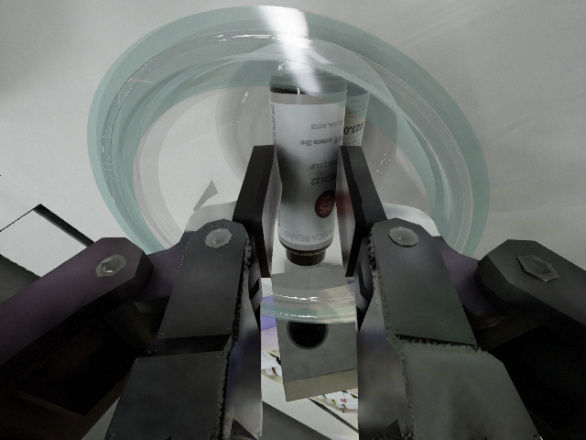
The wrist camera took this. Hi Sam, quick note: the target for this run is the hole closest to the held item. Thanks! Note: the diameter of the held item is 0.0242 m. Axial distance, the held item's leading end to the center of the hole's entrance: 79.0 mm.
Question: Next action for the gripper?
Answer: Swing the held item's tail end 10.8° toward the viewer, pivoting on its leading end. Shift the held item 2 mm to the right. Then push it straight in.
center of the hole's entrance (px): (307, 327)
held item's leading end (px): (305, 252)
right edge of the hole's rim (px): (326, 328)
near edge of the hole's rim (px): (306, 347)
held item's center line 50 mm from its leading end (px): (307, 141)
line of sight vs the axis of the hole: 23.5°
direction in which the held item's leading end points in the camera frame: [0.02, 0.84, 0.54]
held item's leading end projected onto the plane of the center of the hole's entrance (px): (304, 327)
